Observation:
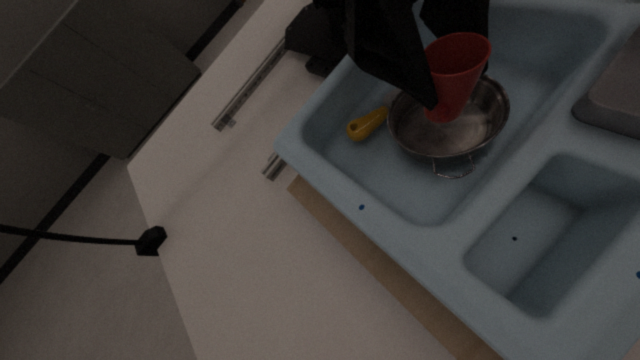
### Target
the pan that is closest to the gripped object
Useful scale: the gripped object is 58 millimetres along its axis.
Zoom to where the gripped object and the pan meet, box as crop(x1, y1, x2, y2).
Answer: crop(310, 0, 560, 250)
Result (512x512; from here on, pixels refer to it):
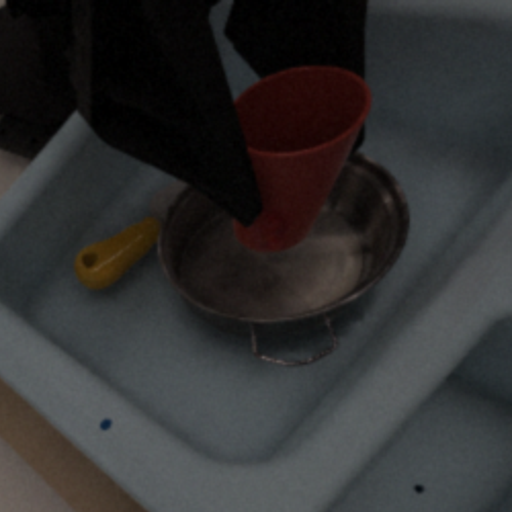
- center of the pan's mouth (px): x=269, y=226
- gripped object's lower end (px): x=271, y=225
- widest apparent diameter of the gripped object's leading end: 79 px
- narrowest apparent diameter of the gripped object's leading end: 54 px
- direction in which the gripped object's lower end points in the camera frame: [0.37, 0.40, 0.84]
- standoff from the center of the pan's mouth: 0.29 cm
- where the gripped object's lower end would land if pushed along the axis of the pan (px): x=270, y=229
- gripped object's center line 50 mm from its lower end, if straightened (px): x=285, y=136
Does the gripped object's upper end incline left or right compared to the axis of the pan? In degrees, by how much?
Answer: right, 1°
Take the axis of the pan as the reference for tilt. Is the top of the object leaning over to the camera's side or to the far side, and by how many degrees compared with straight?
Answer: To the far side, 3 degrees.
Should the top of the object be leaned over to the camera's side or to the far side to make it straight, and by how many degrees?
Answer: To the camera's side, 3 degrees.
